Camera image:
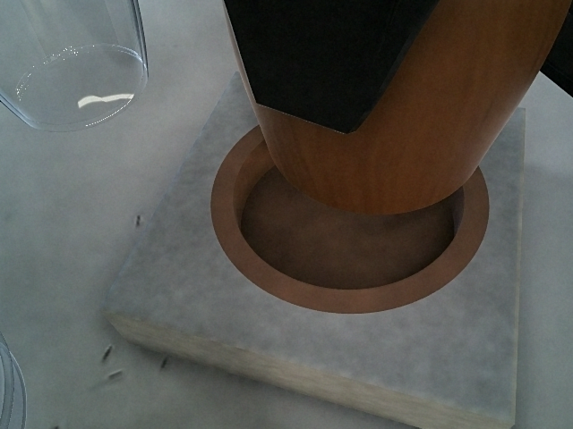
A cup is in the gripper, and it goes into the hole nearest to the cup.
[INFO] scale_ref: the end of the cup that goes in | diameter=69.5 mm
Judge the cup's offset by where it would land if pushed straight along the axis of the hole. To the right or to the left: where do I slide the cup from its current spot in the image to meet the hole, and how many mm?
To the left, 7.4 mm

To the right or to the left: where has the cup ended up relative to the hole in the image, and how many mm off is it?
To the right, 7.4 mm

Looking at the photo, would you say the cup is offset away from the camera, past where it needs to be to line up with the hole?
Yes

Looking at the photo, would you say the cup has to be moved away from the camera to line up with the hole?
No

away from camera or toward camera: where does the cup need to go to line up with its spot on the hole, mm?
toward camera, 11.5 mm

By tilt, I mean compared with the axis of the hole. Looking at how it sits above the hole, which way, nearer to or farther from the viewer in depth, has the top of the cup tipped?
Toward the viewer

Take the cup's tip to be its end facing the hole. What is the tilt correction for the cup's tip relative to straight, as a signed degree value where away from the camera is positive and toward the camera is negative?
-2°
